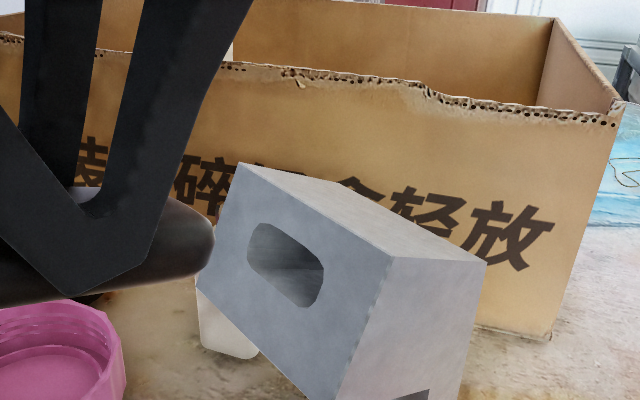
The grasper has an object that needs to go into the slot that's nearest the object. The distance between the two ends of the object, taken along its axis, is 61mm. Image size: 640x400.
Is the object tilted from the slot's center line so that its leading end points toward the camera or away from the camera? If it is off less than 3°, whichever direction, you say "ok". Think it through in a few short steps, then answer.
If it were straight, the object would be seen about 56° from end-on
It's seen about 49° from end-on
Its back end leans 56 - 49 = 7° toward the camera, so its leading end points away from the camera
Final answer: away
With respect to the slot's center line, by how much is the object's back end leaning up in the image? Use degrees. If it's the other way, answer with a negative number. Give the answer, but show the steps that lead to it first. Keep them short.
Leading end at (193, 228)
10 mm back along its center line: (157, 231)
If it were straight, that would be at (154, 225)
The difference has a component of 5.5 px down in the image
At about 4.61 px/mm, that's 5.5 / 4.61 = 1.2 mm
Its back end leans asin(1.2 / 10) = 7° that way, so its leading end points up in the image
Final answer: -7
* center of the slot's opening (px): (282, 262)
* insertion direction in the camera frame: [0.67, 0.11, 0.73]
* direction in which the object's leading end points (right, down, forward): [0.57, 0.00, 0.82]
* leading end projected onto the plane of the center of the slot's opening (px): (285, 236)
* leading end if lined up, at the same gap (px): (189, 258)
